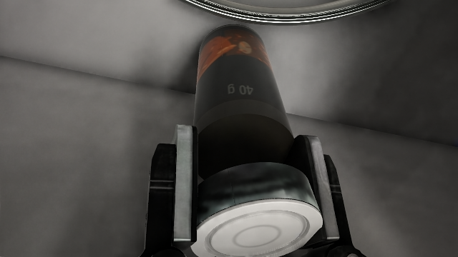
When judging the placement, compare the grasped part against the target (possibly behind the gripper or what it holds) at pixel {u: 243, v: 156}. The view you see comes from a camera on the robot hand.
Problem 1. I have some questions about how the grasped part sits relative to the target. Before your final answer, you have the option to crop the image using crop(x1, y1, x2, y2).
crop(170, 67, 360, 257)
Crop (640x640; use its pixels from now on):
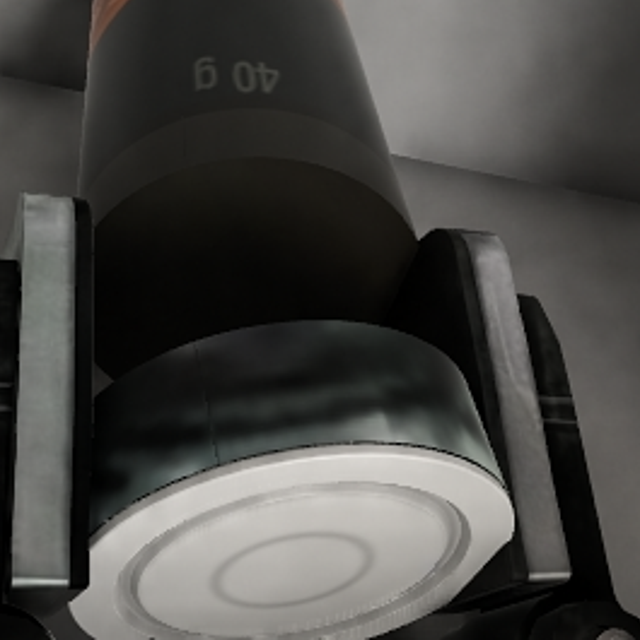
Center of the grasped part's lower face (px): (266, 448)
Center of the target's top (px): (248, 301)
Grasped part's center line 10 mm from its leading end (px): (286, 543)
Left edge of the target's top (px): (71, 319)
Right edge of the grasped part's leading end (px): (469, 411)
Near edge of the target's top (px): (232, 157)
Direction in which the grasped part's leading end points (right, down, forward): [-0.14, -0.72, 0.68]

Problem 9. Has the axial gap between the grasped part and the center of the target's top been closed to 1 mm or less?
No
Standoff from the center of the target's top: 21.1 mm
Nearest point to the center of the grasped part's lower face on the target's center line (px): (264, 449)
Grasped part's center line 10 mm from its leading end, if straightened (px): (276, 536)
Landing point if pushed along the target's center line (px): (250, 299)

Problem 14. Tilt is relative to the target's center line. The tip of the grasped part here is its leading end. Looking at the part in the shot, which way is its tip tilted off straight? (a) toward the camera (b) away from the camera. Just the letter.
a

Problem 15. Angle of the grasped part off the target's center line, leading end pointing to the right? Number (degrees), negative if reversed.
-5

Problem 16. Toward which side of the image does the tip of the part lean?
Left

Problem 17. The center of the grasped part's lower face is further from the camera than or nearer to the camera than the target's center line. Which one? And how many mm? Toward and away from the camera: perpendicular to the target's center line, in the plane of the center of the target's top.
Nearer, 0.2 mm
